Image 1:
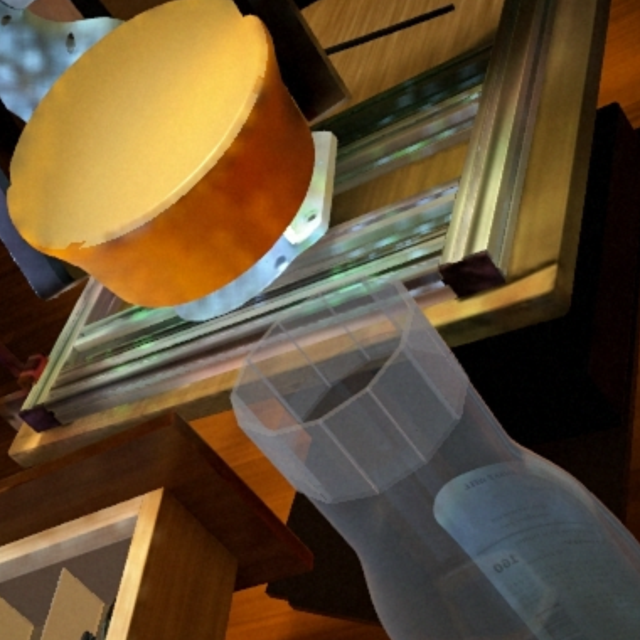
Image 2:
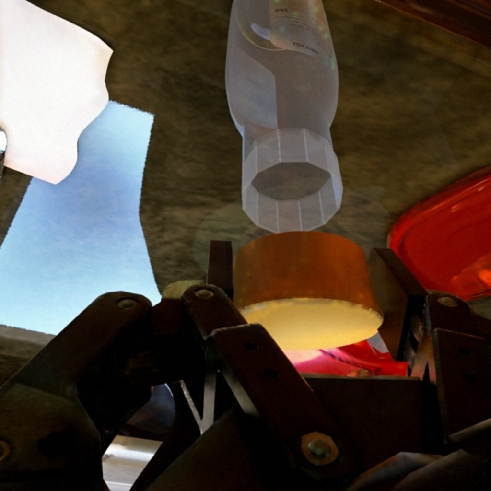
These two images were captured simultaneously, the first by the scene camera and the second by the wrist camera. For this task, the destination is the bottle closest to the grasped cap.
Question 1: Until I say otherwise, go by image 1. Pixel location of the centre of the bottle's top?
(319, 351)

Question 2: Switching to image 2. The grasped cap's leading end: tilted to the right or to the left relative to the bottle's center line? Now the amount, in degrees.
right, 2°

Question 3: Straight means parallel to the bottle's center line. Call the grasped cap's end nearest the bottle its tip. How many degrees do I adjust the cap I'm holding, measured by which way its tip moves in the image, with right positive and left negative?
-2°

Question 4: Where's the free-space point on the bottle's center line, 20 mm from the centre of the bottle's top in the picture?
(295, 234)

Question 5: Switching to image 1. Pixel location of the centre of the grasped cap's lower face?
(202, 201)

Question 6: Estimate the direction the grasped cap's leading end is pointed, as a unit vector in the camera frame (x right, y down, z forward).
[0.56, 0.49, 0.67]

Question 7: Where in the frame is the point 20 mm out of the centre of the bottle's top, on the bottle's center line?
(259, 277)

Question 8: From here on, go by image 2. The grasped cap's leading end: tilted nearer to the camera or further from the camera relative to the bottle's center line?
nearer

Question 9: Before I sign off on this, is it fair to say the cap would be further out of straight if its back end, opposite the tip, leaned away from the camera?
Yes

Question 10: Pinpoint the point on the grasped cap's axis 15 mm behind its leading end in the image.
(300, 303)

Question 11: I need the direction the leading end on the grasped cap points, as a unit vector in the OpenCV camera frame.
[0.01, -0.88, 0.47]

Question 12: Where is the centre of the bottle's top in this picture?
(292, 198)

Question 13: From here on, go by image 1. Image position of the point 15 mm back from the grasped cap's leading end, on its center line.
(154, 147)

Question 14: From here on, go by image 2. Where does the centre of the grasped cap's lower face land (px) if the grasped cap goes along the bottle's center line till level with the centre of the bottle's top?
(292, 192)

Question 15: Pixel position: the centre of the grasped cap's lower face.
(298, 262)

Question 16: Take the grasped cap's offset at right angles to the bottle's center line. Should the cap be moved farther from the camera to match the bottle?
Yes

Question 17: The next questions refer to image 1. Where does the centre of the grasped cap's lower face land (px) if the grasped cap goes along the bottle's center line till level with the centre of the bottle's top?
(315, 342)

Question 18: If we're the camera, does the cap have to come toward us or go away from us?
toward us

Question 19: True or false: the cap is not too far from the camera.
False
